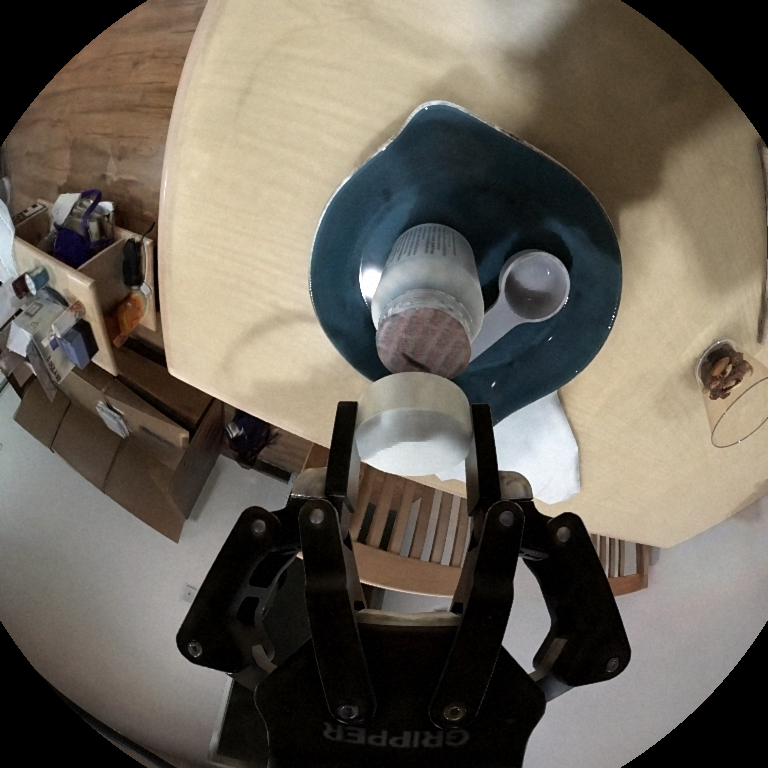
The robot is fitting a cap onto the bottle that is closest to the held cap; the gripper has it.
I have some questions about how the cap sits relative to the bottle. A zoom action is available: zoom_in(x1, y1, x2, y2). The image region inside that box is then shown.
zoom_in(290, 250, 520, 480)
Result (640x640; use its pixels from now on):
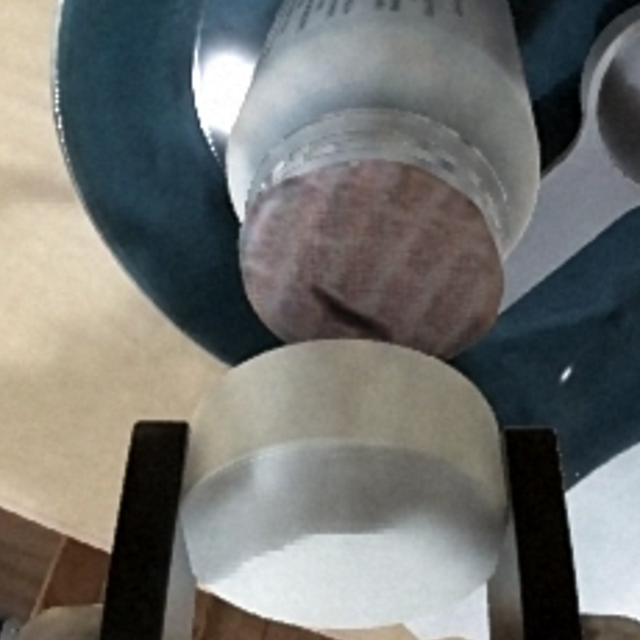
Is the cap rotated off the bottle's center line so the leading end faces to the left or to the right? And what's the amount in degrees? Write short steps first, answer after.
Leading end at [343, 452]
10 mm back along its center line: [342, 509]
If it were straight, that would be at [335, 509]
The difference has a component of 7.2 px to the right
At about 7.44 px/mm, that's 7.2 / 7.44 = 1.0 mm
Its rear end leans asin(1.0 / 10) = 6° that way, so its leading end points to the left
So: left, 6°
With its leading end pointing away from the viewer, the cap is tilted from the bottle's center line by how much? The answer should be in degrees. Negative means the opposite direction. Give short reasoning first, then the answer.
Leading end at [343, 452]
10 mm back along its center line: [342, 509]
If it were straight, that would be at [335, 509]
The difference has a component of 0.5 px toward the viewer
At about 4.35 px/mm, that's 0.5 / 4.35 = 0.1 mm
Its rear end leans asin(0.1 / 10) = 1° that way, so its leading end points away from the viewer
So: 1
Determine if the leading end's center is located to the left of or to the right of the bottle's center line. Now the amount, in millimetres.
left, 0.8 mm
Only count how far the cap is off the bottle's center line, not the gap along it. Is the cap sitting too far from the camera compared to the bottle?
Yes
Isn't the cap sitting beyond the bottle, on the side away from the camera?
Yes
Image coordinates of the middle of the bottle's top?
[372, 275]
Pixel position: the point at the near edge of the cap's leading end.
[358, 337]
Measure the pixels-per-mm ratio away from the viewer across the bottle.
5.8
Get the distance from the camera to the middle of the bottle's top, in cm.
11.8 cm
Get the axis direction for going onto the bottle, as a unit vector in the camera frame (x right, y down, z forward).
[0.17, -0.70, 0.69]
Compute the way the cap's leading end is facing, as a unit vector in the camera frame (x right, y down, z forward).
[0.07, -0.70, 0.71]
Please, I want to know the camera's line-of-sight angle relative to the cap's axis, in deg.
50°
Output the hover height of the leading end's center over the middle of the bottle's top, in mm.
13.8 mm
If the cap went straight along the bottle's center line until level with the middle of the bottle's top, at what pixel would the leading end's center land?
[353, 383]
